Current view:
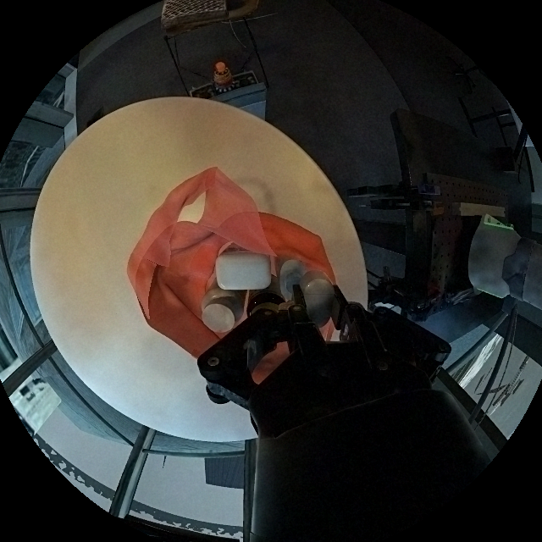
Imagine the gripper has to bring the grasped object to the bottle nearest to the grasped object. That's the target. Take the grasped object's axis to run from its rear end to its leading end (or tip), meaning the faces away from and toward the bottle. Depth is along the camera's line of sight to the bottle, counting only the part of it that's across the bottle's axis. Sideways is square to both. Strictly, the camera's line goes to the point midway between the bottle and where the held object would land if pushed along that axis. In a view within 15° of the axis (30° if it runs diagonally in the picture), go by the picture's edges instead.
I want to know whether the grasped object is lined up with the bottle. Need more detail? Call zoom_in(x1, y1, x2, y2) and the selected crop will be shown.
zoom_in(250, 240, 350, 340)
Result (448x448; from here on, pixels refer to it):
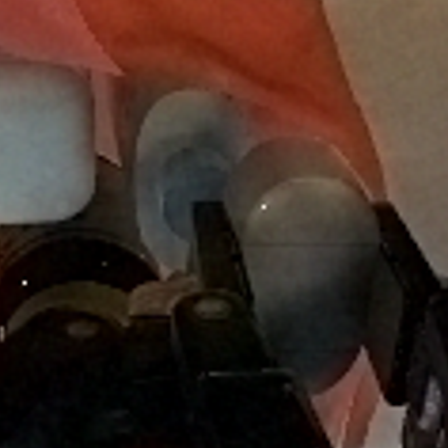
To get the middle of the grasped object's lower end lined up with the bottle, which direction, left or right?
Left
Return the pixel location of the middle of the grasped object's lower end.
(285, 245)
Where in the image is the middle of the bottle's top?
(204, 205)
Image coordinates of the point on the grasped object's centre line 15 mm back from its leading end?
(298, 283)
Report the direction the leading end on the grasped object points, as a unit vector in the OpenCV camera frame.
[0.03, -0.34, 0.94]
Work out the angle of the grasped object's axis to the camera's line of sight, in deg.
29
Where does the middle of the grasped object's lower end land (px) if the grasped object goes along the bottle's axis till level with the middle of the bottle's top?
(258, 200)
